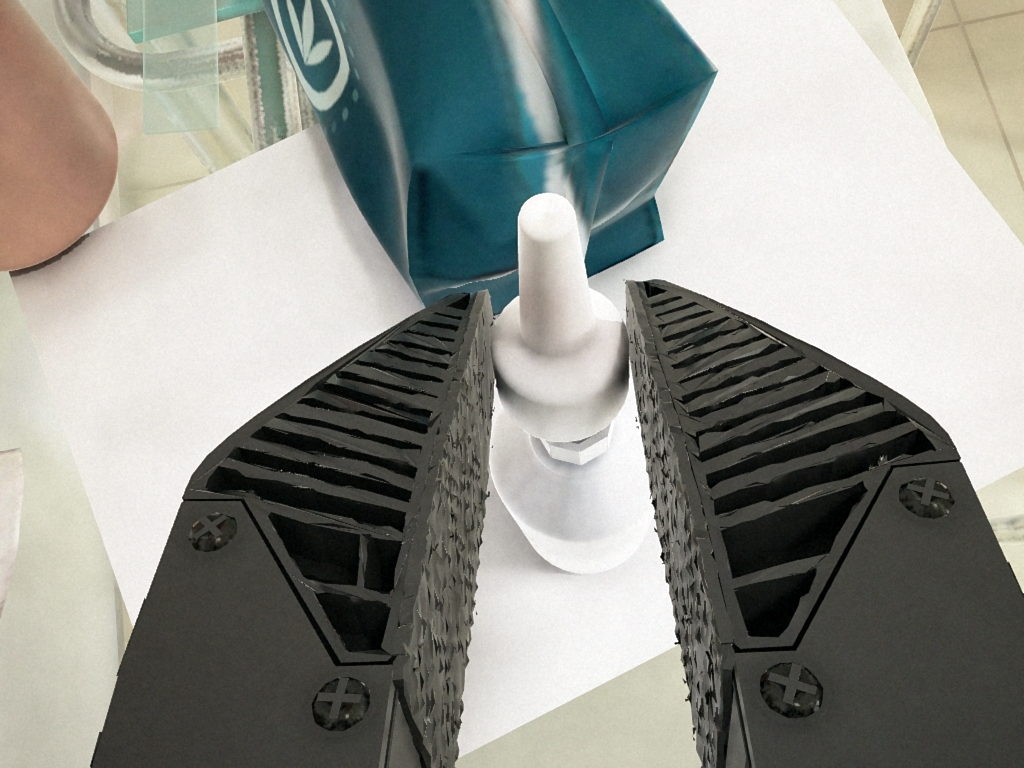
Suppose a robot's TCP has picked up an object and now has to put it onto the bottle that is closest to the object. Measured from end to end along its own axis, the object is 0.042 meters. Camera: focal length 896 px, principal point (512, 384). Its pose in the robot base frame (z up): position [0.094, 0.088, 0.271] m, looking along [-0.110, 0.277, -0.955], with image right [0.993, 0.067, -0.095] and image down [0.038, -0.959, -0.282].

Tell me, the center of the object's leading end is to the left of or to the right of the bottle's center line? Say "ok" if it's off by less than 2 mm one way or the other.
ok
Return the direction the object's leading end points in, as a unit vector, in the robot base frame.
[0.01, -0.16, -0.99]
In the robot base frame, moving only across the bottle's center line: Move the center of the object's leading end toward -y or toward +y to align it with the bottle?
+y
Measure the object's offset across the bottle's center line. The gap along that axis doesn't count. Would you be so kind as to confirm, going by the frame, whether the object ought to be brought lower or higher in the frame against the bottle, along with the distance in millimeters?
Higher, 2 mm
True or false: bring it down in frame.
False
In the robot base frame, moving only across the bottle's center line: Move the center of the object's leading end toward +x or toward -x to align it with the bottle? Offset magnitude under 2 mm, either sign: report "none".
none
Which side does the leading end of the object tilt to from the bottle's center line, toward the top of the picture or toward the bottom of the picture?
Down
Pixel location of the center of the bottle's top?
(573, 411)
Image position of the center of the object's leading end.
(563, 384)
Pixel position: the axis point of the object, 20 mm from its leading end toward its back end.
(556, 316)
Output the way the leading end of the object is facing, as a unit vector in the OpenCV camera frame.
[0.09, 0.43, 0.90]
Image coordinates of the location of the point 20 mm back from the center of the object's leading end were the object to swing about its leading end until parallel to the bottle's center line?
(556, 339)
